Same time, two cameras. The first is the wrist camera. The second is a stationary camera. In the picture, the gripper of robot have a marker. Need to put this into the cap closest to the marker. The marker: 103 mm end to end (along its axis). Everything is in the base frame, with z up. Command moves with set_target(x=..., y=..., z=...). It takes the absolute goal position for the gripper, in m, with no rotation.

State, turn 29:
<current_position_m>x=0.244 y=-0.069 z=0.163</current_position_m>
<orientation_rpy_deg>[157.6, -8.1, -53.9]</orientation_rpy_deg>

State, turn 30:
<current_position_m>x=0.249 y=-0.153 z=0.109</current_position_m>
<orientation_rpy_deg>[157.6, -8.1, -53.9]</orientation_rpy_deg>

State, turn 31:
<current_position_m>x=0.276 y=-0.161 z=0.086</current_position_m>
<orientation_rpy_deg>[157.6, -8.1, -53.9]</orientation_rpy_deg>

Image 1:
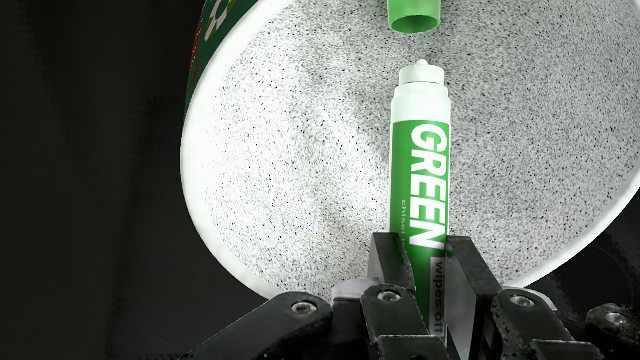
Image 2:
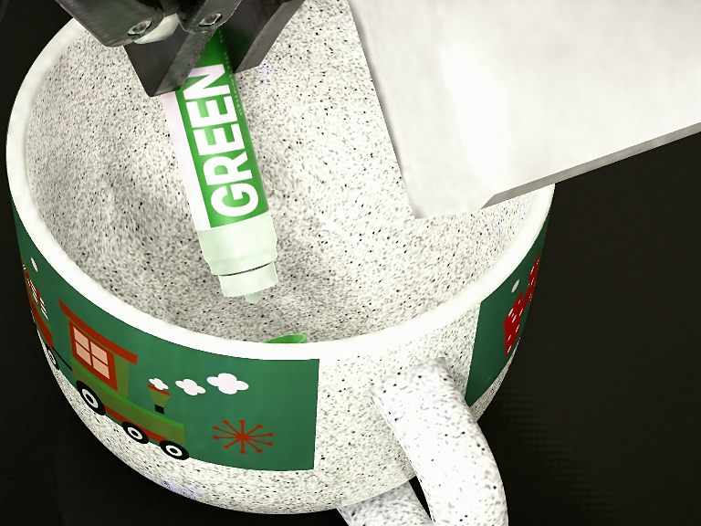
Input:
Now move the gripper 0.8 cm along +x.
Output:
set_target(x=0.284, y=-0.161, z=0.086)
